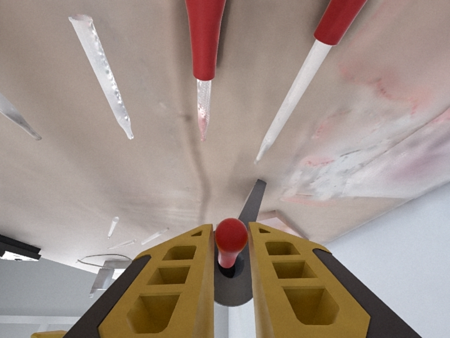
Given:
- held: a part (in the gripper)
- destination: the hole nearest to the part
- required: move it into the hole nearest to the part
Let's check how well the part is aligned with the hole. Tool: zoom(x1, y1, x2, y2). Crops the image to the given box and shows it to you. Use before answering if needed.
zoom(170, 200, 270, 300)
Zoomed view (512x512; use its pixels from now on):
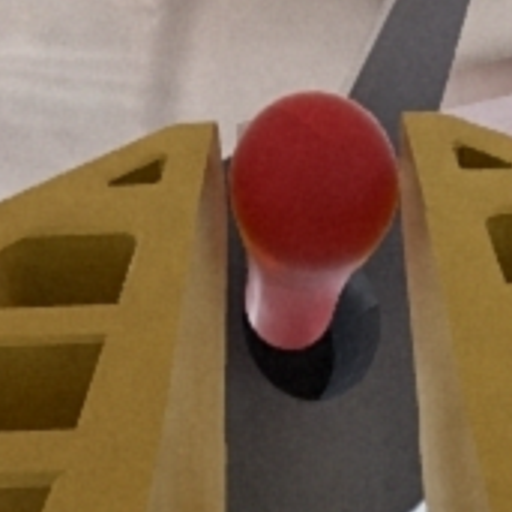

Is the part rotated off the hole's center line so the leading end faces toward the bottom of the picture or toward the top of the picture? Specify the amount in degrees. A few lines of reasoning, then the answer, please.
Leading end at x=289, y=301
30 mm back along its center line: x=311, y=193
If it were straight, that would be at x=352, y=236
The difference has a component of 42.4 px toward the top of the picture
At about 11.34 px/mm, that's 42.4 / 11.34 = 3.7 mm
Its back end leans asin(3.7 / 30) = 7° that way, so its leading end points toward the bottom of the picture
=> 7° down

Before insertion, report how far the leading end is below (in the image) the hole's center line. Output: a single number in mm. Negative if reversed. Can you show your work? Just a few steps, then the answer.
Leading end at x=289, y=301, hole at x=312, y=317
Gap along the axis ≈ 5.0 mm
Pushed straight in, it lands at x=281, y=309
Its miss has a component of 6.3 px toward the top of the picture
Scale that way ≈ 9.14 px/mm
Offset = 6.3 / 9.14 = 0.7 mm
=> -0.7
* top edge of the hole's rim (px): x=310, y=241
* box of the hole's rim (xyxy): [242, 241, 380, 401]
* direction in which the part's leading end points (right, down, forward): [-0.06, 0.71, 0.70]
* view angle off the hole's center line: 16°
